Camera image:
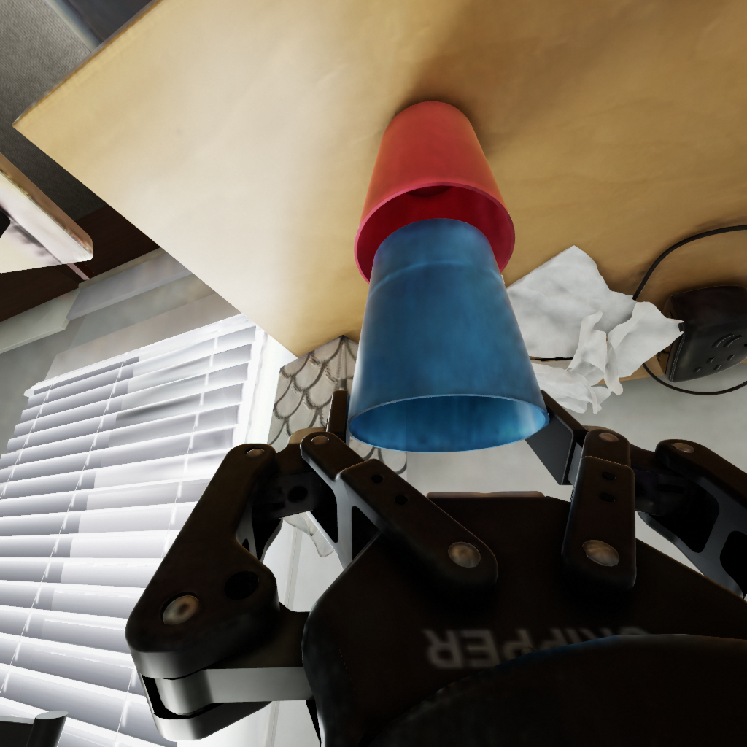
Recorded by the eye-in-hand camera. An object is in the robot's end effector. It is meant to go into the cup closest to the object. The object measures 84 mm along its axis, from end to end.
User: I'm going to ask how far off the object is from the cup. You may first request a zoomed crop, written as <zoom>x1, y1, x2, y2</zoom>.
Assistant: <zoom>220, 30, 620, 430</zoom>
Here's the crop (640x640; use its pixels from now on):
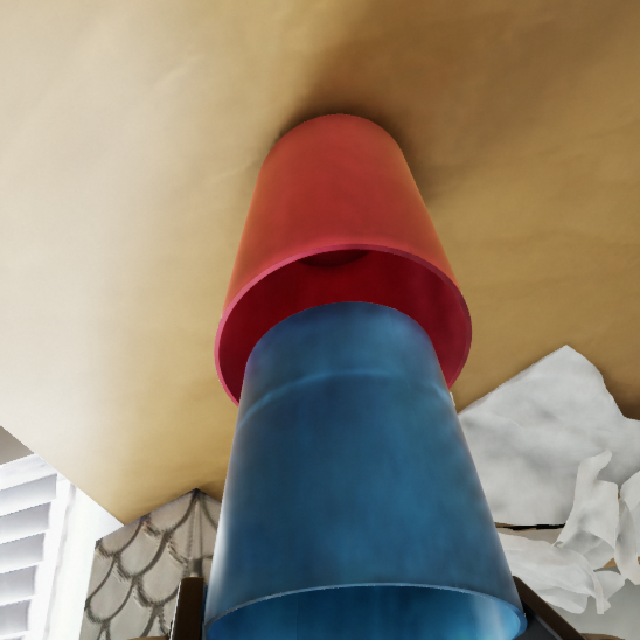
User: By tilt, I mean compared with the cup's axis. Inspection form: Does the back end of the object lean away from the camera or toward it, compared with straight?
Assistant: The back end leans 4.0° away from the camera.
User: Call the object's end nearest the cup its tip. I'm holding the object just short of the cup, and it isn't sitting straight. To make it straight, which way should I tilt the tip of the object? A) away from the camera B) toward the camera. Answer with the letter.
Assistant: A
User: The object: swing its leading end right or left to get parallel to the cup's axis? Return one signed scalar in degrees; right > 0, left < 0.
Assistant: 0.8
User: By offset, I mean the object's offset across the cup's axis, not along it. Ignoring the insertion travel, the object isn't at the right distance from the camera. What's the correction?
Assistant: Bring it closer to the camera.
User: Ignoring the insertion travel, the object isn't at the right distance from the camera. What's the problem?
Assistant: It's too far from the camera.
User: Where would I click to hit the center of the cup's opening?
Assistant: (339, 359)
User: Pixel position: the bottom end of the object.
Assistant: (338, 374)
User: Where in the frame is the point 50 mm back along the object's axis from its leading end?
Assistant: (348, 520)
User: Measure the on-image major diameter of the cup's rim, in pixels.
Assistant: 249 px
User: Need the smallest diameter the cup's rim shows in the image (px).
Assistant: 186 px
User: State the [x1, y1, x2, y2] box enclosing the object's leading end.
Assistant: [245, 300, 434, 430]
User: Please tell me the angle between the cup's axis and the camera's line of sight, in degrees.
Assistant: 44.0 deg
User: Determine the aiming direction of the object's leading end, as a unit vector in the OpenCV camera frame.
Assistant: [0.01, -0.91, 0.42]
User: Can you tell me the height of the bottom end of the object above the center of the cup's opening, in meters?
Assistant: 0.005 m
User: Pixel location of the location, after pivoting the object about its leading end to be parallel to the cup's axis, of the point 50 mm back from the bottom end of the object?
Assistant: (345, 513)
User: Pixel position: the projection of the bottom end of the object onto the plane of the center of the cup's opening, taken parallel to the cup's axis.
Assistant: (337, 362)
